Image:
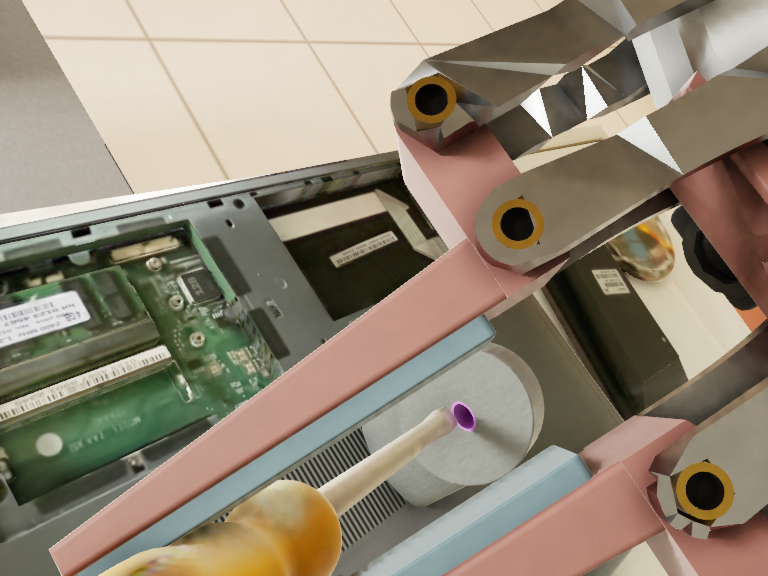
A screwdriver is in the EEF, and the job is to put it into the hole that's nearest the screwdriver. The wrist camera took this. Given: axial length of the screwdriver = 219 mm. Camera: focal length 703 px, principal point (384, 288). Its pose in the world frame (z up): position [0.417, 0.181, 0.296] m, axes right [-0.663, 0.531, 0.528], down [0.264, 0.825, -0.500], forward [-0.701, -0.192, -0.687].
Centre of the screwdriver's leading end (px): (451, 415)
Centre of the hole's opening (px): (463, 416)
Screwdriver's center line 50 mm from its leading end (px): (414, 443)
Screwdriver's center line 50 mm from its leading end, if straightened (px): (402, 448)
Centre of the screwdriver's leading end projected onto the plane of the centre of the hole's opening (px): (454, 413)
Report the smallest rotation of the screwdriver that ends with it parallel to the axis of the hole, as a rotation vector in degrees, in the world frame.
[0, 4, -1]
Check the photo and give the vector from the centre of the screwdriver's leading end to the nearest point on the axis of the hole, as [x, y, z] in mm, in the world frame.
[-1.0, 2.6, 2.0]
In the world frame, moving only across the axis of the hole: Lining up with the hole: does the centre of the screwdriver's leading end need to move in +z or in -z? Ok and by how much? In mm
+z, 2.0 mm
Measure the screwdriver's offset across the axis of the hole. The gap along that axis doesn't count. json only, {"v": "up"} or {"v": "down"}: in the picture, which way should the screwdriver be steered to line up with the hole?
{"v": "down"}
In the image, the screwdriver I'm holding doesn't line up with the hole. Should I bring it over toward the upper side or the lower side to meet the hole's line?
lower
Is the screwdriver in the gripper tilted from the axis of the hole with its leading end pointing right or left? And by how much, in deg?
Left, 4.0°
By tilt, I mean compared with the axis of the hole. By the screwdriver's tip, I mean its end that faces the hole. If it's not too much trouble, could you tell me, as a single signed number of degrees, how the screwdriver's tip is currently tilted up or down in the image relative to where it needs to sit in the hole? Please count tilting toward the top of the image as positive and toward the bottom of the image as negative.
-1.8°
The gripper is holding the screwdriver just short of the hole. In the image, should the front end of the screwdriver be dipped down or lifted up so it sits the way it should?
up
